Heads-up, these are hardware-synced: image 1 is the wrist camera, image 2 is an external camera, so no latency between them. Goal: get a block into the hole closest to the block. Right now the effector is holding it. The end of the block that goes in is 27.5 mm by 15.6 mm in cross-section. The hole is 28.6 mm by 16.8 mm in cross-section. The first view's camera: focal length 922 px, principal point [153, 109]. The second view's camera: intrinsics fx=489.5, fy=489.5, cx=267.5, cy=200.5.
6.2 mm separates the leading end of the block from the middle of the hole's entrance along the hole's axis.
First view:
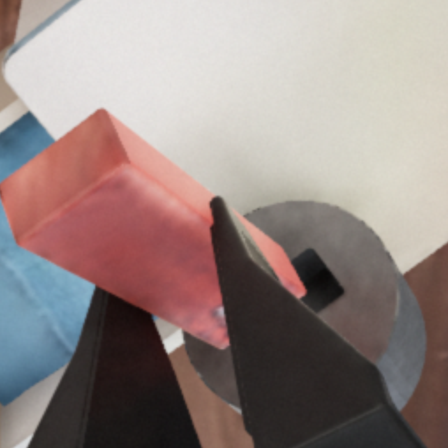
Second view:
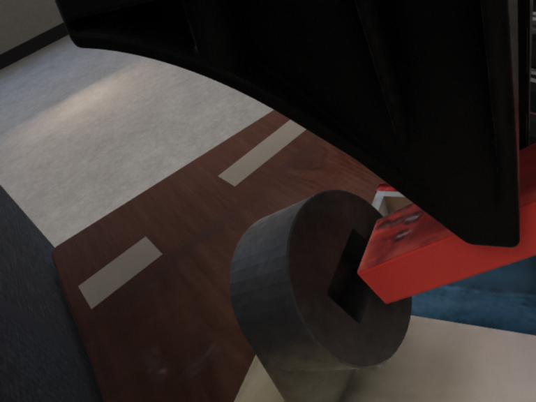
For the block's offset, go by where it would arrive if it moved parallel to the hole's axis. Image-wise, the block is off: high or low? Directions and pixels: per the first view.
Low

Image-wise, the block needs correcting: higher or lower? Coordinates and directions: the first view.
Higher

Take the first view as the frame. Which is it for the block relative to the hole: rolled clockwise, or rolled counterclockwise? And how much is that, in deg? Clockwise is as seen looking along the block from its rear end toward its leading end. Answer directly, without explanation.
clockwise, 6 degrees

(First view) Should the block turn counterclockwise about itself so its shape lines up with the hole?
yes

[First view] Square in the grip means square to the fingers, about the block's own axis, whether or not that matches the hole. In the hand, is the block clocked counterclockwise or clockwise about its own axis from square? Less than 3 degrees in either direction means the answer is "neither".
counterclockwise

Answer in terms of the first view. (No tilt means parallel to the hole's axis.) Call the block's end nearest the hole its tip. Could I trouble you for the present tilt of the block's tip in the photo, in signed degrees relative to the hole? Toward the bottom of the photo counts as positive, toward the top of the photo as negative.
-5°

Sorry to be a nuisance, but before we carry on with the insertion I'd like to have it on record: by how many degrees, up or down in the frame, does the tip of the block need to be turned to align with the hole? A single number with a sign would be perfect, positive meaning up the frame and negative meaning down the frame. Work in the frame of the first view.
-5°

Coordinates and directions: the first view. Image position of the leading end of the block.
[252, 298]

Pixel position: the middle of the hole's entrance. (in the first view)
[284, 300]

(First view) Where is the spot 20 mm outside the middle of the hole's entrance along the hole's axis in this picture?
[257, 270]

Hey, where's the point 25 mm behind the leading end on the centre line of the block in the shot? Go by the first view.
[207, 270]

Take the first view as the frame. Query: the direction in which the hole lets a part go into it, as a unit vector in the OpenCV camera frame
[0.43, 0.53, 0.73]

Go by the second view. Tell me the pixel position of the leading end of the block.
[379, 260]

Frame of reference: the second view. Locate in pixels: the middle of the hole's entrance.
[356, 274]

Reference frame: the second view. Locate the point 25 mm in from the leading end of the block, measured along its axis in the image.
[444, 234]

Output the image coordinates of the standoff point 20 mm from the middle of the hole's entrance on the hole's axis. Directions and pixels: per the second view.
[405, 262]

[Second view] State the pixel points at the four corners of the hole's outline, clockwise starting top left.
[352, 226], [382, 256], [360, 325], [326, 293]

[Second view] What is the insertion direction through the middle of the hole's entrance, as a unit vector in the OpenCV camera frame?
[-0.61, 0.29, 0.74]

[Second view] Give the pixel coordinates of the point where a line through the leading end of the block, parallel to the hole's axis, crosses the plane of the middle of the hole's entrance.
[365, 264]

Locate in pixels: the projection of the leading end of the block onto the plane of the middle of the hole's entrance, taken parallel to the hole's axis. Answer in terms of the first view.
[260, 307]
